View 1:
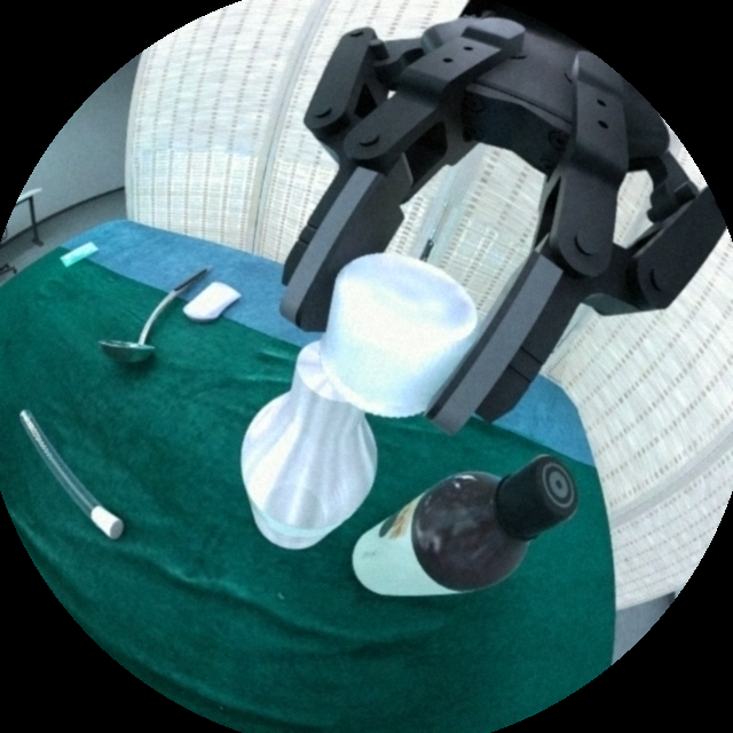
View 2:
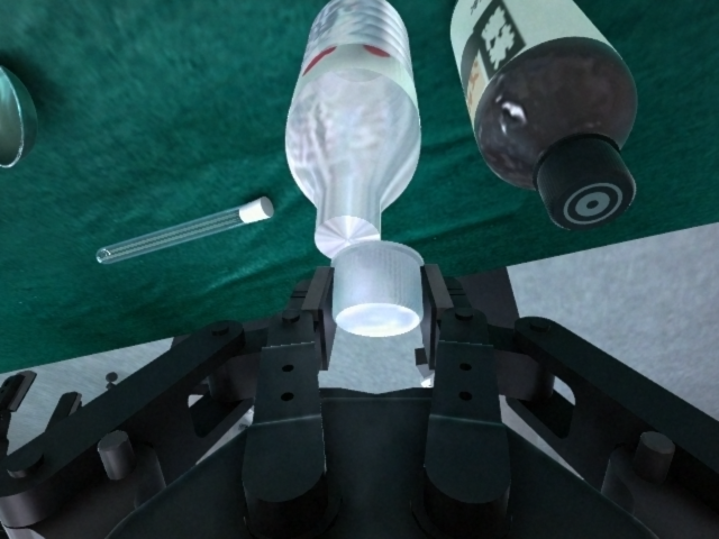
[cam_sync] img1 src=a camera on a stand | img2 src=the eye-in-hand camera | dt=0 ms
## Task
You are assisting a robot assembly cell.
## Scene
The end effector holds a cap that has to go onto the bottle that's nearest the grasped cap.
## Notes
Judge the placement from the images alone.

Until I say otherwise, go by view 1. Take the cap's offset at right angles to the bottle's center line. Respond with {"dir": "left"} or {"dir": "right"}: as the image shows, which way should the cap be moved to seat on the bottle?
{"dir": "left"}
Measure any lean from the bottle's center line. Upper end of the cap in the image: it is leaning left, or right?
left
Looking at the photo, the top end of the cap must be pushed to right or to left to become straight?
right
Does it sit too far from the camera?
No.
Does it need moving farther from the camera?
Yes.
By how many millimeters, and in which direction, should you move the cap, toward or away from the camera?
3.9 mm away from the camera
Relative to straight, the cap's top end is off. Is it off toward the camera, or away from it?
toward
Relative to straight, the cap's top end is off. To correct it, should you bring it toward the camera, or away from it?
away
